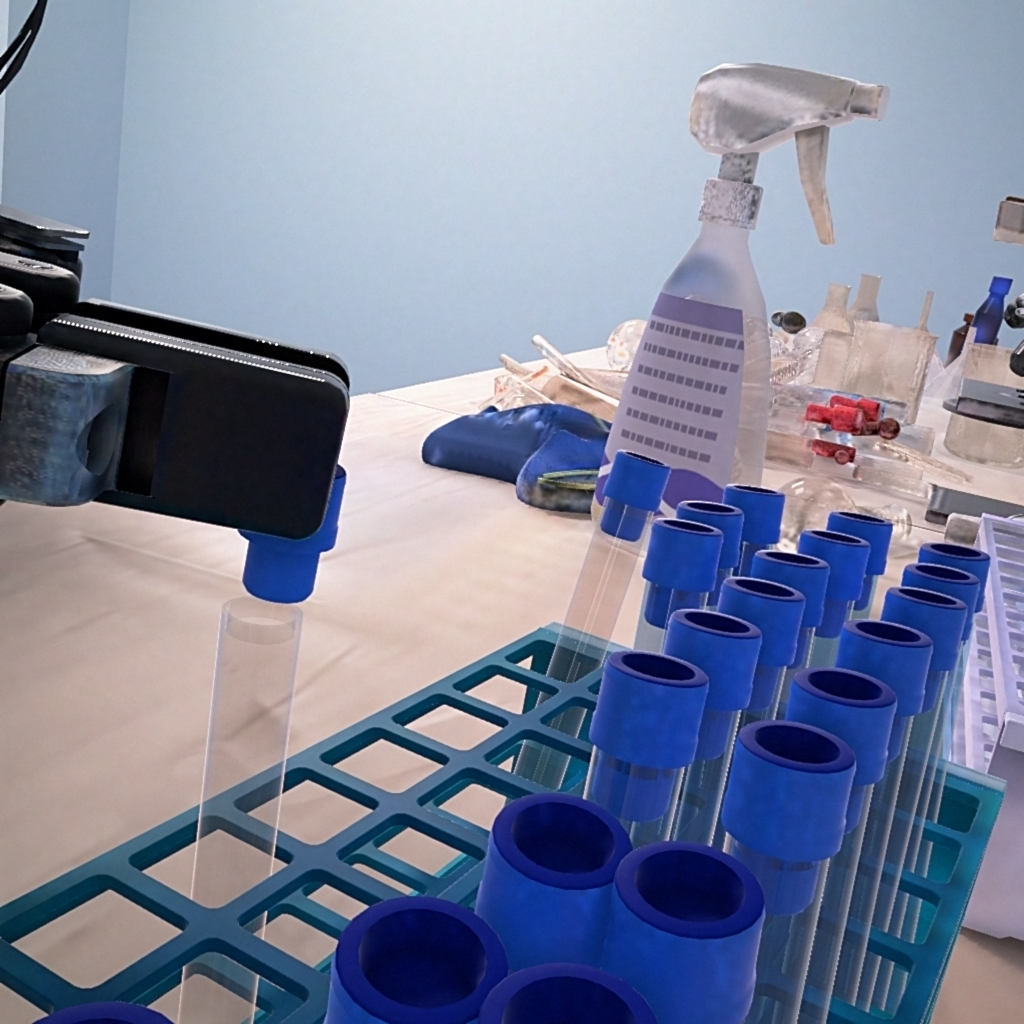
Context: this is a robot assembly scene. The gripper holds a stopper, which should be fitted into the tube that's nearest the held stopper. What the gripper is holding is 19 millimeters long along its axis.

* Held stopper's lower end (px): (276, 591)
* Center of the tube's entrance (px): (262, 611)
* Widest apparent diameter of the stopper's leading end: 72 px
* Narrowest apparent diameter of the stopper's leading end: 25 px
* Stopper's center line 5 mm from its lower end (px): (282, 558)
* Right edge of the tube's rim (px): (297, 614)
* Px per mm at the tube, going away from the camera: 2.6
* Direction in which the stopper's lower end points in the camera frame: [-0.22, 0.94, 0.26]
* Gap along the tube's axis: 5 mm
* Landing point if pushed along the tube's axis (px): (273, 621)
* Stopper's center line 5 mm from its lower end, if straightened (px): (280, 558)

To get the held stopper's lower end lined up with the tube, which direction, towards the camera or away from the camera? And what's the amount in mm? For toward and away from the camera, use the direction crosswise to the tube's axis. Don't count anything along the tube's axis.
Away, 3 mm

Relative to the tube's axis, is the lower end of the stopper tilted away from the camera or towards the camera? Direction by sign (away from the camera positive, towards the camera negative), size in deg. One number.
0

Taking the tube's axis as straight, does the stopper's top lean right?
Yes
